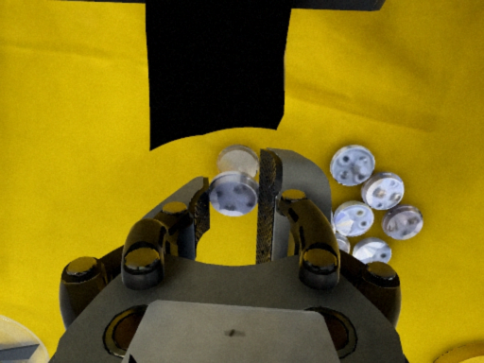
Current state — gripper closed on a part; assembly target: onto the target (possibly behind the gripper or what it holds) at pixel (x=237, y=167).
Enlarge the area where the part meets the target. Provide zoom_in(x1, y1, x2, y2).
zoom_in(160, 70, 310, 220)
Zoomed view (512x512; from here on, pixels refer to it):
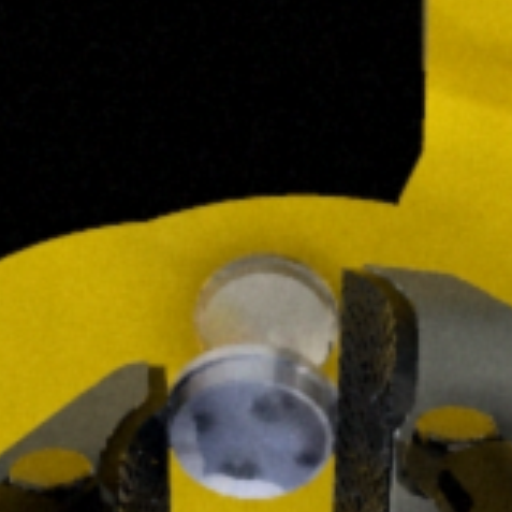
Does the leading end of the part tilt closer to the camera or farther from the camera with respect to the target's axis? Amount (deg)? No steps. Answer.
Closer, 12 deg
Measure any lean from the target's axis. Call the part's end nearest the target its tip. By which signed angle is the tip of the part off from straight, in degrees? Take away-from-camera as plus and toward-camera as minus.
-12°
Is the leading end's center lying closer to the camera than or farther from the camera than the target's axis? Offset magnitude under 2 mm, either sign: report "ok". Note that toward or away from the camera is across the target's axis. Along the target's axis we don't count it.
Closer
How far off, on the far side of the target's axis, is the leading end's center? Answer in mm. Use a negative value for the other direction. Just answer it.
-4.7
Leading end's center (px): [253, 411]
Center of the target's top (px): [265, 333]
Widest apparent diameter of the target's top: 132 px
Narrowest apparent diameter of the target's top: 119 px
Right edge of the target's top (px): [332, 336]
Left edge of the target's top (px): [199, 331]
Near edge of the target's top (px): [268, 272]
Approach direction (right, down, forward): [0.00, -0.47, 0.88]
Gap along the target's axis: 36.1 mm
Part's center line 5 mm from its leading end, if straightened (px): [252, 428]
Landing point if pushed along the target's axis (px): [258, 309]
